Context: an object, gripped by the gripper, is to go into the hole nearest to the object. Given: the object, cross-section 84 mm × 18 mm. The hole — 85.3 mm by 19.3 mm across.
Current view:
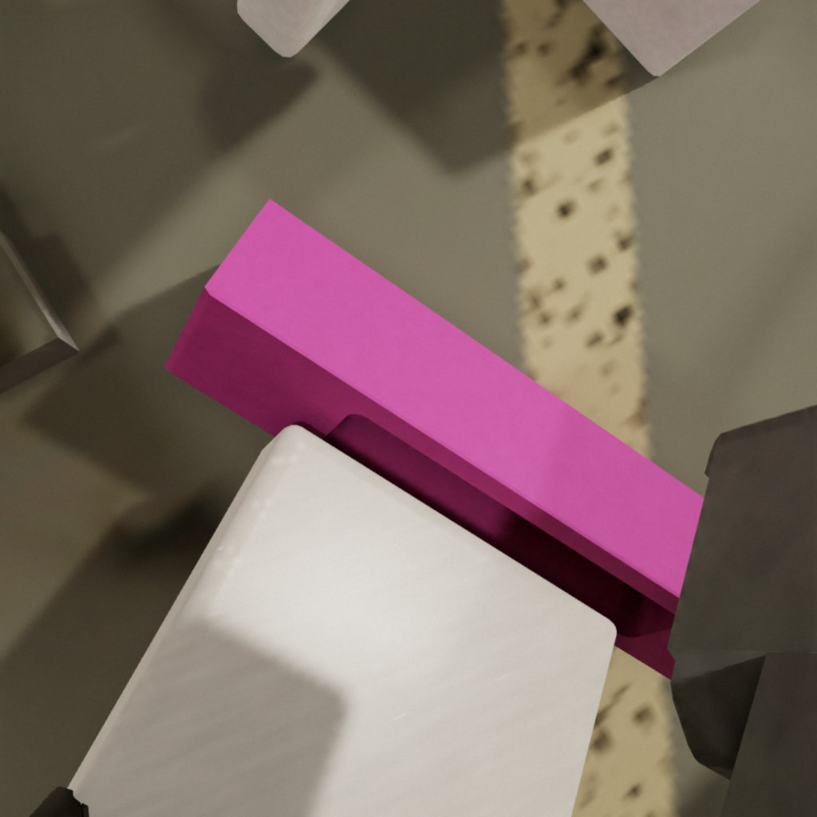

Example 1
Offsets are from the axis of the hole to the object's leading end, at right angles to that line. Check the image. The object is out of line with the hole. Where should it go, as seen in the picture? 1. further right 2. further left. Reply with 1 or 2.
1
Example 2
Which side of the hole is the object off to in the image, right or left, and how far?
Left, 11.4 mm
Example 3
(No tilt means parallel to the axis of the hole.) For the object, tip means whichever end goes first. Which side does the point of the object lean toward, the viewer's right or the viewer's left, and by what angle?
The viewer's right, 2°
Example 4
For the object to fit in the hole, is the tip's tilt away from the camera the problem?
No
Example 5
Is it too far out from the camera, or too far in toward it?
Too far out from the camera, 2.2 mm.
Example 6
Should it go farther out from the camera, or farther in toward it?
Farther in toward the camera, 2.2 mm.
